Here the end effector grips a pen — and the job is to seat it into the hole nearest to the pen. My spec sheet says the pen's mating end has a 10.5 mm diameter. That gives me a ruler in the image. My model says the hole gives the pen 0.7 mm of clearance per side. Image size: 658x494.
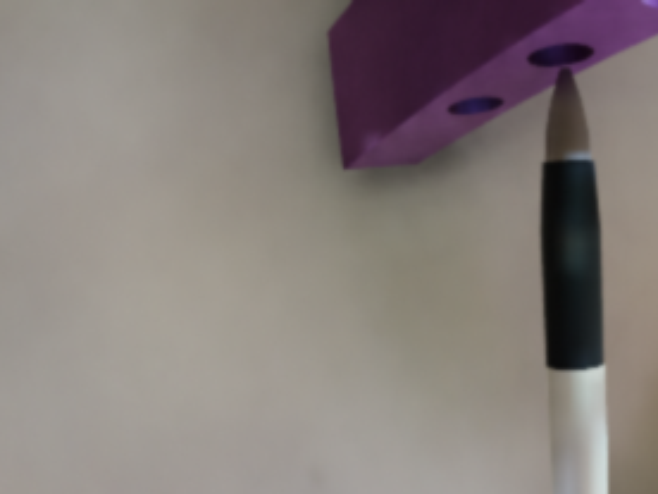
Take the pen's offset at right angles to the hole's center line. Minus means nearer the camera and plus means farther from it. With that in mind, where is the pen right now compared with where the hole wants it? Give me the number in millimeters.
-3.2 mm
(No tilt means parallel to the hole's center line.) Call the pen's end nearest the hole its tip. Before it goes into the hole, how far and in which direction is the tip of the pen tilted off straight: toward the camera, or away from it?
8° toward the camera
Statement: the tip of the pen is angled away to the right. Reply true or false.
true
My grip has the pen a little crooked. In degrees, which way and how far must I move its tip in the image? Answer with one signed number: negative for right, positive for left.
6°
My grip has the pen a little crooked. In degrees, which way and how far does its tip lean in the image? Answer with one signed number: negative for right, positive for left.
-6°
